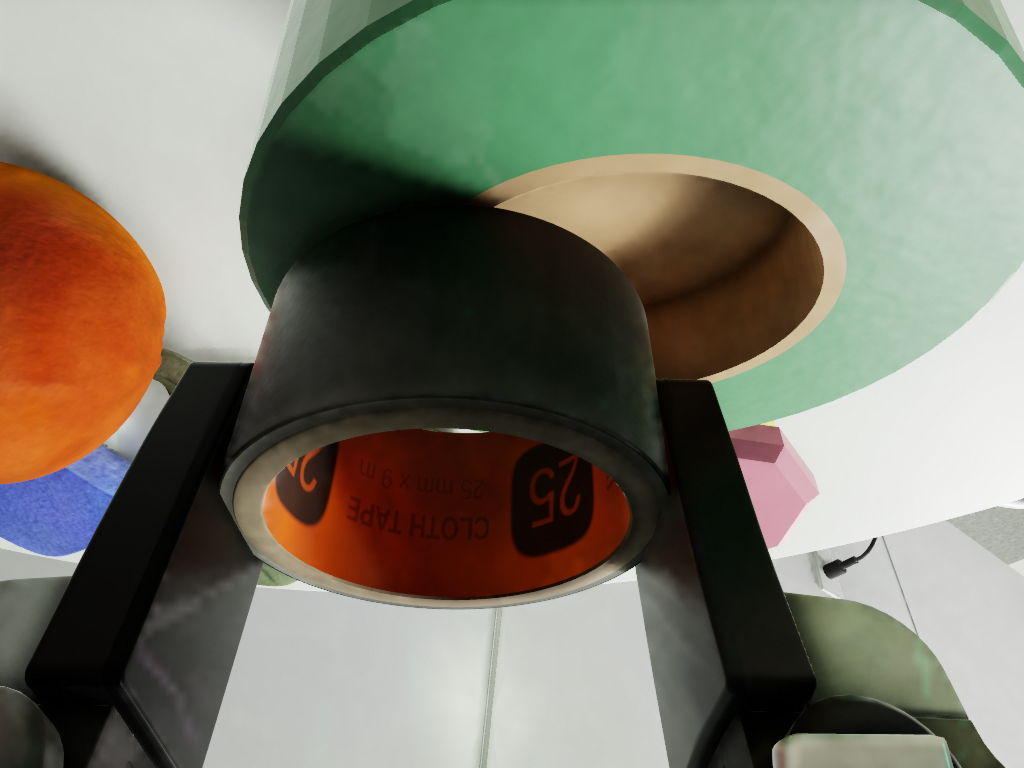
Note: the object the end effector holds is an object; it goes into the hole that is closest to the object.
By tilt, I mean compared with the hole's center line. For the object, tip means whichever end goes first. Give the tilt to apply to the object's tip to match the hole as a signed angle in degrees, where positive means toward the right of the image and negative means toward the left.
+1.9°
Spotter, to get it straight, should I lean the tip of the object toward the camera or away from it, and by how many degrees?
Toward the camera, 11.2°
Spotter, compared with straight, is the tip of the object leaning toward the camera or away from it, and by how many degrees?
Away from the camera, 11.2°
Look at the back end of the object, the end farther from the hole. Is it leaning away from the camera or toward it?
Toward it
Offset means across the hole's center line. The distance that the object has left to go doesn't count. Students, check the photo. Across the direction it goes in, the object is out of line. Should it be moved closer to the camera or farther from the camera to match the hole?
Closer
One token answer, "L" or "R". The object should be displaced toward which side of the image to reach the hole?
R
